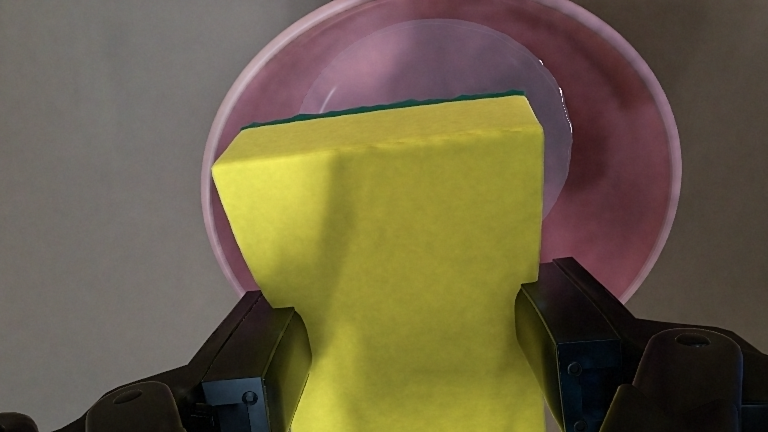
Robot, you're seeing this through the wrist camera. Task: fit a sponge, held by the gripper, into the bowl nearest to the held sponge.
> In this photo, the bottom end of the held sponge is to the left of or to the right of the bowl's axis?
left
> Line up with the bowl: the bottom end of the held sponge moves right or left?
right
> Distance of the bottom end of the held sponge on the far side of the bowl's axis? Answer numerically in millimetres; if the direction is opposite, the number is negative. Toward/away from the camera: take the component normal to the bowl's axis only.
9
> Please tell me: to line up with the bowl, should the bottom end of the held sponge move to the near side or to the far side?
near side
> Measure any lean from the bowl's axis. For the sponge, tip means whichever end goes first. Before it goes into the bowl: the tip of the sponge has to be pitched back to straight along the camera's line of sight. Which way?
Toward the lens
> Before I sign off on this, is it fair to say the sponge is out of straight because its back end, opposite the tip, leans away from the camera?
No
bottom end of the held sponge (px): [403, 275]
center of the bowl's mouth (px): [437, 224]
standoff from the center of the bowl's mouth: 11 mm
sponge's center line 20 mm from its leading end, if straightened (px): [404, 323]
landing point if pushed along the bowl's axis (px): [403, 252]
